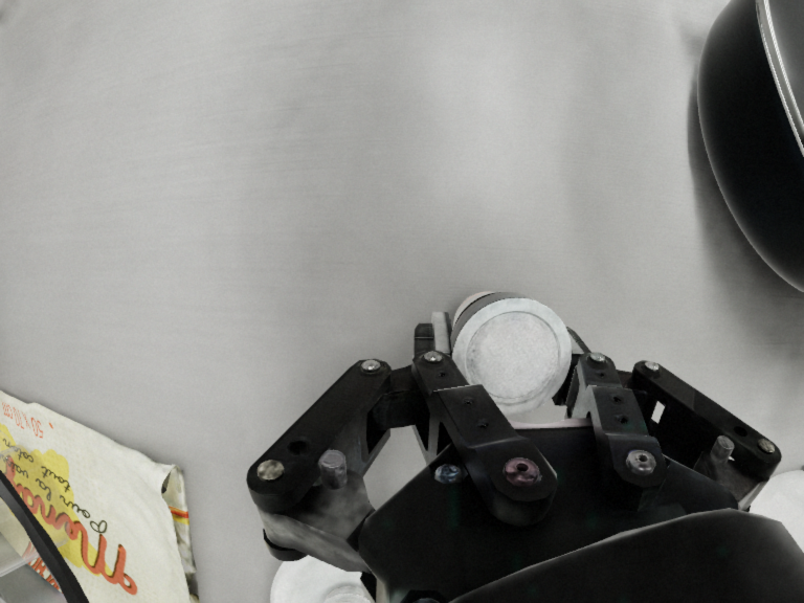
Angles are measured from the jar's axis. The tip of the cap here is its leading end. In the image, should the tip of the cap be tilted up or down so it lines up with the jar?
down
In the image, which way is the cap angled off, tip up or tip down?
Tip up
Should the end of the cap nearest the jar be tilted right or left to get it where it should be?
right
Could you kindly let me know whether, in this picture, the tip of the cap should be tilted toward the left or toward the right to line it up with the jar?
The tip should be tilted toward the right.
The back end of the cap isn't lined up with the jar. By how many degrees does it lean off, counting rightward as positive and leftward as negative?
+7°
